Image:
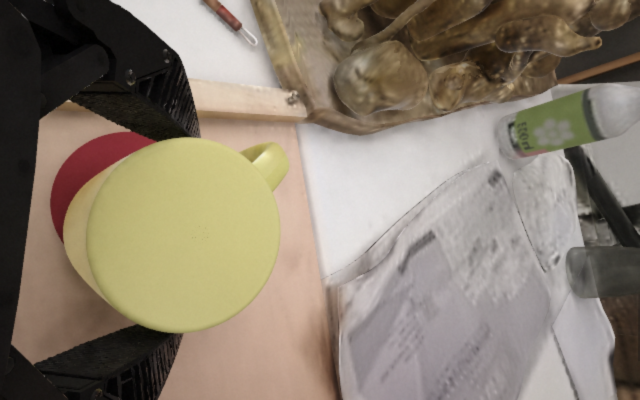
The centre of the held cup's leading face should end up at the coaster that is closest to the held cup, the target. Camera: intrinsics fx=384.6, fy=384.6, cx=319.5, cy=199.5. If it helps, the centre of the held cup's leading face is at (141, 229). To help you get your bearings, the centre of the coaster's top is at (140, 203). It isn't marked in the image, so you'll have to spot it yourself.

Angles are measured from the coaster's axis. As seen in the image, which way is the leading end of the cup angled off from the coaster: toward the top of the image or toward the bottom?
top

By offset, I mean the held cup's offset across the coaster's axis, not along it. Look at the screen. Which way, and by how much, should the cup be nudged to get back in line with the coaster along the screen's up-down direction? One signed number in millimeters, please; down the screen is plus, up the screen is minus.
-17 mm

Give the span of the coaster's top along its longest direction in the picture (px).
162 px

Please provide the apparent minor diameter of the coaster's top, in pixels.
146 px

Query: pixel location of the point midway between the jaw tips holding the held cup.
(195, 232)

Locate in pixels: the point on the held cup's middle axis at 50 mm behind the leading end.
(166, 232)

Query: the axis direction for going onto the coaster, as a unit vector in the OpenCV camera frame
[-0.61, 0.15, 0.78]

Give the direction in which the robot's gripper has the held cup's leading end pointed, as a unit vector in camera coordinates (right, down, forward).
[-0.62, 0.03, 0.79]

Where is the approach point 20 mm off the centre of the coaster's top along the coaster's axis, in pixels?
(148, 198)

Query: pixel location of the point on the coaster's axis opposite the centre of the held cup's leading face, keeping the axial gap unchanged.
(143, 201)

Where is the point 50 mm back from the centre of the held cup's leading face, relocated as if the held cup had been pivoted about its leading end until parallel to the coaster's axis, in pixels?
(166, 220)

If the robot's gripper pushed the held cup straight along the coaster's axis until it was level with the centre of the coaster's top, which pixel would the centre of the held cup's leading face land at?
(138, 230)
